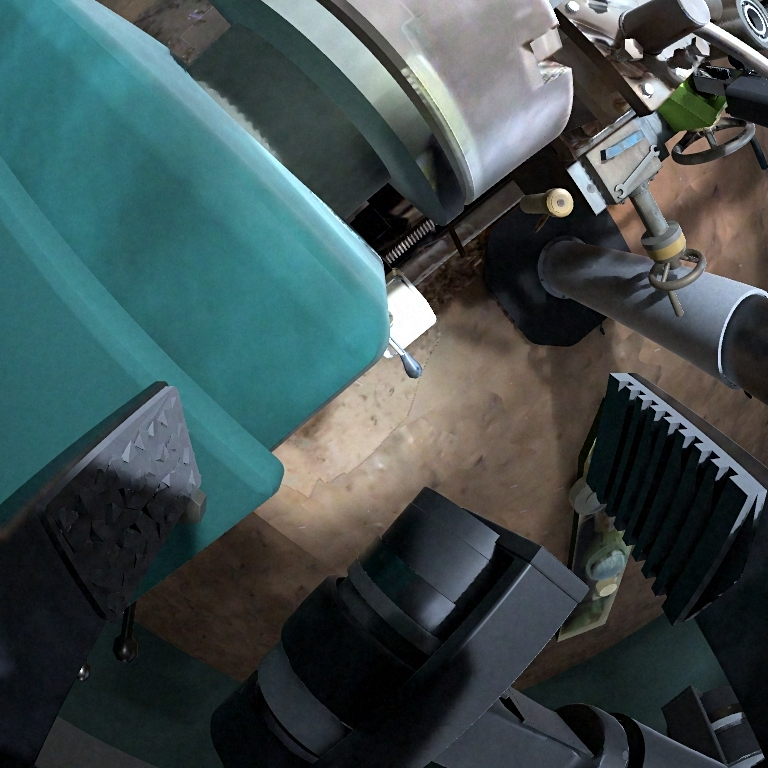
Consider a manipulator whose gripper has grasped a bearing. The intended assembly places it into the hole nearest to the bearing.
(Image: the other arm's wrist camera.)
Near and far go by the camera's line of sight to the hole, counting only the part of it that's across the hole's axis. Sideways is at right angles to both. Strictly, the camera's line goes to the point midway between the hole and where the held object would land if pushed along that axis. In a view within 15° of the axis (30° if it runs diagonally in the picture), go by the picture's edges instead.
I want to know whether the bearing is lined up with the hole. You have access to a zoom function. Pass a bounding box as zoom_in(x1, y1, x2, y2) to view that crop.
zoom_in(668, 50, 768, 150)
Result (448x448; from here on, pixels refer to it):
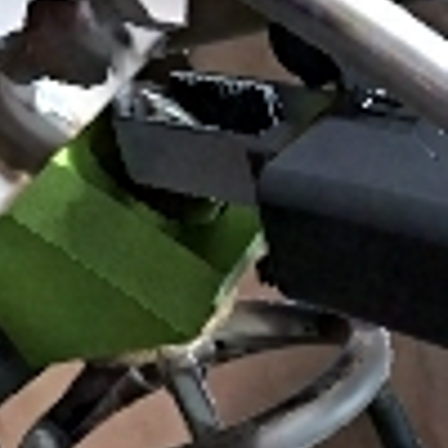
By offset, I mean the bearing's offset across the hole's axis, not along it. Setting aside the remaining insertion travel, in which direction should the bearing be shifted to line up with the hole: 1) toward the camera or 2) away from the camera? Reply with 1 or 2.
2
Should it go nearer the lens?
No
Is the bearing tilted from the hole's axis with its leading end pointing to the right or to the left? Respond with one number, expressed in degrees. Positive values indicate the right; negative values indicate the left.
-4
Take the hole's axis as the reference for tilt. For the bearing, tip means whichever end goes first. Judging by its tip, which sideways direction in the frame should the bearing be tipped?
Right
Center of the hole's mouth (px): [157, 163]
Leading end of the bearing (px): [151, 172]
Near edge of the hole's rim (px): [142, 198]
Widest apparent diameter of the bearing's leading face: 154 px
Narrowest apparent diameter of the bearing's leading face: 66 px
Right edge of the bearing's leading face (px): [215, 214]
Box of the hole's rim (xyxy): [83, 111, 229, 218]
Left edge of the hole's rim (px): [85, 122]
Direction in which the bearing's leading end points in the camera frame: [0.20, 0.12, 0.97]
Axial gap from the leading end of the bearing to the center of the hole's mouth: 2.8 mm
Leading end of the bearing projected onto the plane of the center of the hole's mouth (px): [149, 177]
